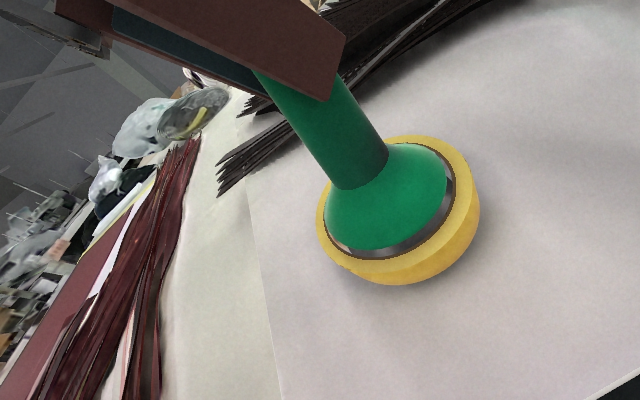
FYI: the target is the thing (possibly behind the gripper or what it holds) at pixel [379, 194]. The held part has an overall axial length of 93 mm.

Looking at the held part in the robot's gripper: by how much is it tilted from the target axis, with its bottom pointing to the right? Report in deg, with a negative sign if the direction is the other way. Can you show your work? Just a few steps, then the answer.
Bottom at (378,193)
50 mm back along its center line: (329,125)
If it were straight, that would be at (327,129)
The difference has a component of 3.9 px to the right
At about 2.35 px/mm, that's 3.9 / 2.35 = 1.7 mm
Its rear end leans asin(1.7 / 50) = 2° that way, so its bottom points to the left
Answer: -2
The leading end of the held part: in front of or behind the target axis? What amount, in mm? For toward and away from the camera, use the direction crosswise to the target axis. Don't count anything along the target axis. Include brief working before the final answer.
Bottom at (378,193), target at (379,194)
Gap along the axis ≈ 5.7 mm
Pushed straight in, it lands at (383,198)
Its miss has a component of 5.8 px toward the viewer
Scale that way ≈ 1.26 px/mm
Offset = 5.8 / 1.26 = 4.6 mm
Answer: 4.6 mm in front
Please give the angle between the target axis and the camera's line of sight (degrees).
44
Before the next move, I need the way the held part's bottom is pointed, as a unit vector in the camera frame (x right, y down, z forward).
[0.57, 0.57, 0.59]
